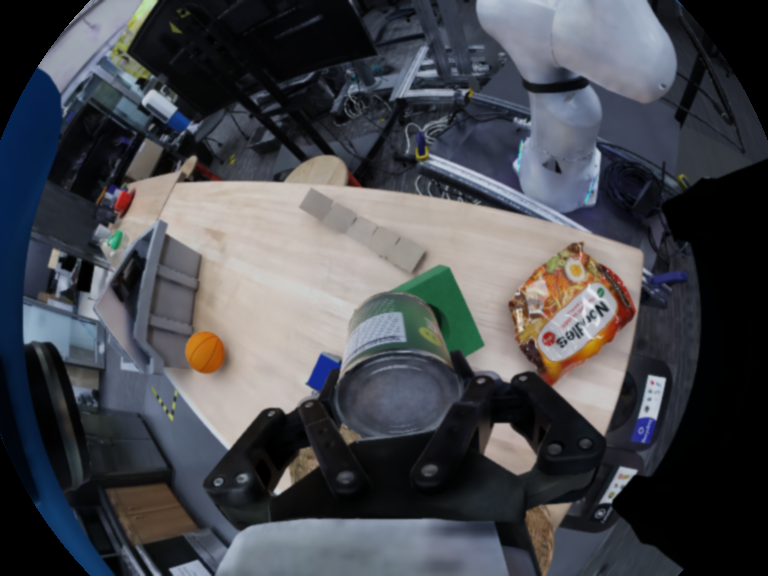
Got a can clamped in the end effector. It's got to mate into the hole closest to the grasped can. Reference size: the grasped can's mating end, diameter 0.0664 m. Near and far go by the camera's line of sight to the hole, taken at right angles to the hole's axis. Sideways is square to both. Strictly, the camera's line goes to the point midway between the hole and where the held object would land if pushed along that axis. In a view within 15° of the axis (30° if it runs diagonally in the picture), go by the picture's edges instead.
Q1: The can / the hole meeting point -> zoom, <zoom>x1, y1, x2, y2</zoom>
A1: <zoom>270, 180, 530, 440</zoom>
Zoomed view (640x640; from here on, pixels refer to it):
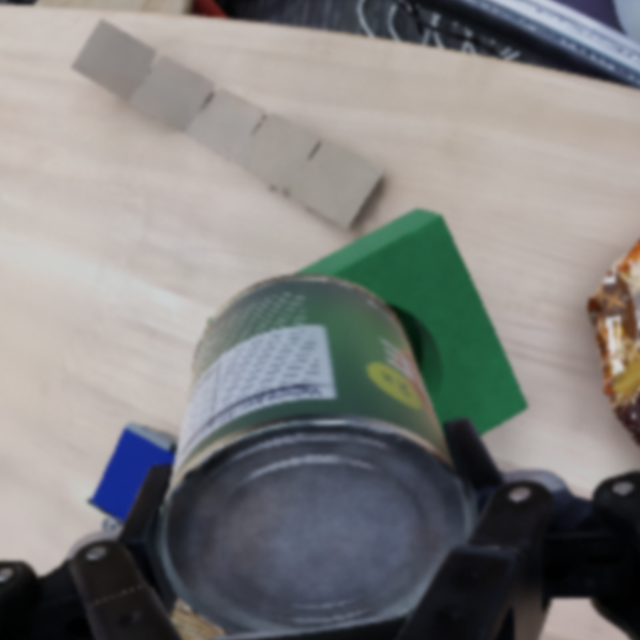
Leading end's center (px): [303, 376]
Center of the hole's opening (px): [364, 380]
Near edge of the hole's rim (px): [333, 308]
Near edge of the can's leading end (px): [257, 282]
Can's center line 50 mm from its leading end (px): [311, 479]
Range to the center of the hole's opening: 30.3 cm
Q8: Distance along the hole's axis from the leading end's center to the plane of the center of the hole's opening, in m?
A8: Unclear at this size: roughly 0.0630 to 0.0940 m. A closer look would help.
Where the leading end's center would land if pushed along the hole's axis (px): [286, 314]
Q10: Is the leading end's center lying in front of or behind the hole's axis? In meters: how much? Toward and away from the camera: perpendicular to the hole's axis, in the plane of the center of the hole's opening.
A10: In front, 0.0409 m
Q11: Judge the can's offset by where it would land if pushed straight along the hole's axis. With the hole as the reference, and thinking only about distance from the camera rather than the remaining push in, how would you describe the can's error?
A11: Closer to the camera than the target
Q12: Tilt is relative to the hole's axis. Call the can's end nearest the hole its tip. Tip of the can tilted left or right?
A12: Right
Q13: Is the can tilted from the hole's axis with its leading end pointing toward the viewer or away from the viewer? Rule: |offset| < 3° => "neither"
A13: Toward
